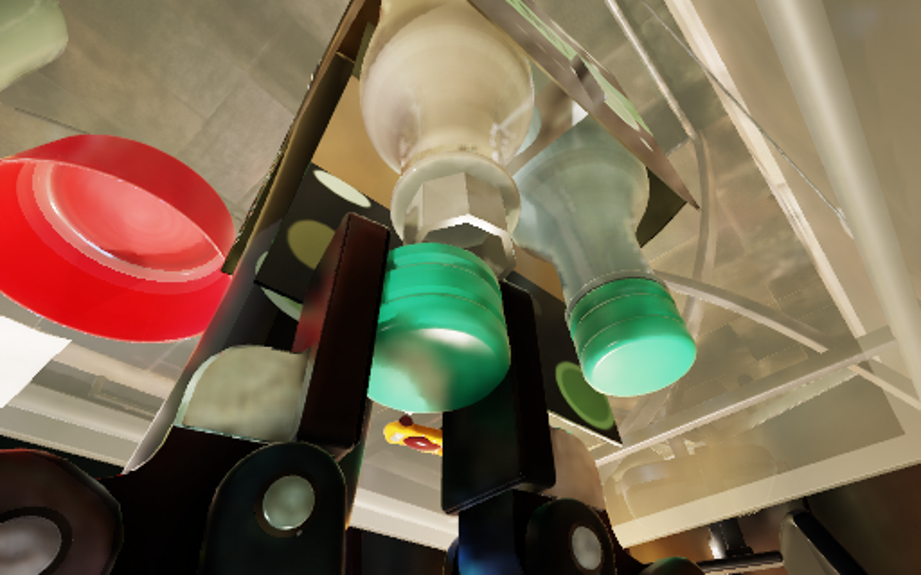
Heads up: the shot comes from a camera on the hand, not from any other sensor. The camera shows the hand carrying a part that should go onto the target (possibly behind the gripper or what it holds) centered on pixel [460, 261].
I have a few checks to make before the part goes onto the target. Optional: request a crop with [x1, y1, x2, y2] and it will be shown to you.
[330, 120, 640, 430]
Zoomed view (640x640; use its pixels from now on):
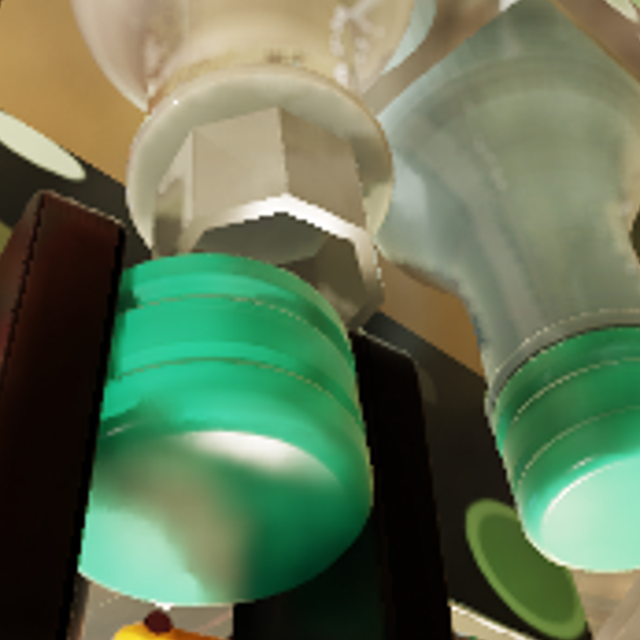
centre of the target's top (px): (269, 292)
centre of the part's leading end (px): (204, 366)
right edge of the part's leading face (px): (350, 358)
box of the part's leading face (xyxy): [54, 249, 350, 459]
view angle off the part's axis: 45.3 deg
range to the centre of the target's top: 8.2 cm
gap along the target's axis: 3.8 mm
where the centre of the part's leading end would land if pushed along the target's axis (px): (204, 335)

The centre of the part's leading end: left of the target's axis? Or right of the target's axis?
left

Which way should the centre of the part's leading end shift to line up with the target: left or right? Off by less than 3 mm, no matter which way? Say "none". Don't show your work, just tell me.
right

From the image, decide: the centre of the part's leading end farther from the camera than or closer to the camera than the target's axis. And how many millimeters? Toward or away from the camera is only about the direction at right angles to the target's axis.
farther, 4.8 mm
